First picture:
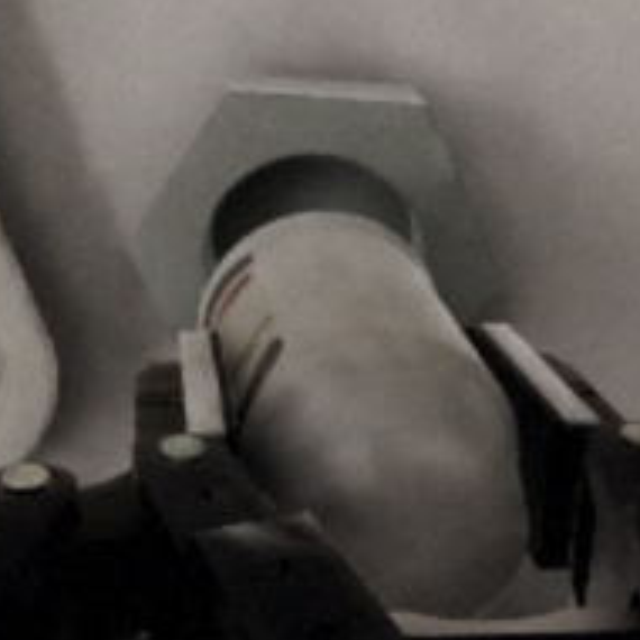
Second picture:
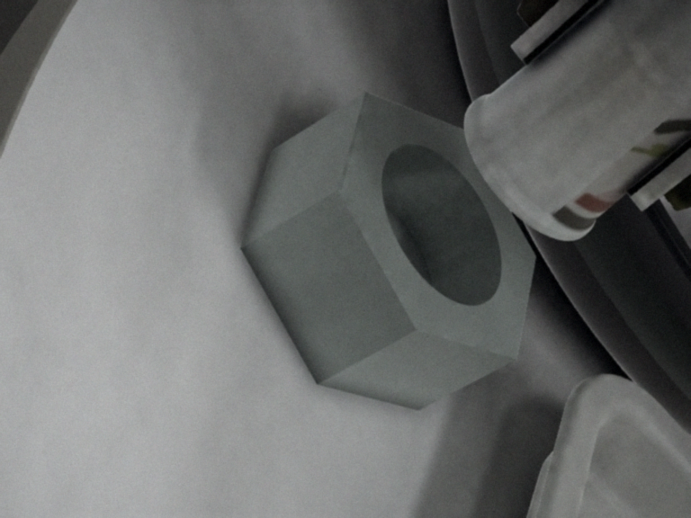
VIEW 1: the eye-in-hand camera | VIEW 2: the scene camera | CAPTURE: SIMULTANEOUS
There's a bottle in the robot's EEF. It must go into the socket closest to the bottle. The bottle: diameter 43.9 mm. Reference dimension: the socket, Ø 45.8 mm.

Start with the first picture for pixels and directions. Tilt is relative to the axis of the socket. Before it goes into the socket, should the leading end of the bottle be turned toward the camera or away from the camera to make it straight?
away
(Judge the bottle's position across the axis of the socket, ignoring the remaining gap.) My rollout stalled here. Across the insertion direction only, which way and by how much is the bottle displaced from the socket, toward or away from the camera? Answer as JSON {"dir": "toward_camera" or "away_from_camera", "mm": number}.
{"dir": "away_from_camera", "mm": 4}
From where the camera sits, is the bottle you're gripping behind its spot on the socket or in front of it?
Behind
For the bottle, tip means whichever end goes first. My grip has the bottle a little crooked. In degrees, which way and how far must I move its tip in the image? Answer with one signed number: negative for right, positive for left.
-9°
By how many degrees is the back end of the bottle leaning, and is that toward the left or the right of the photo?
9°, toward the right.
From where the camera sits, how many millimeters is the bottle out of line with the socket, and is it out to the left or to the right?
1 mm, to the right
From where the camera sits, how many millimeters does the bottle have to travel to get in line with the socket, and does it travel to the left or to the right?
1 mm, to the left
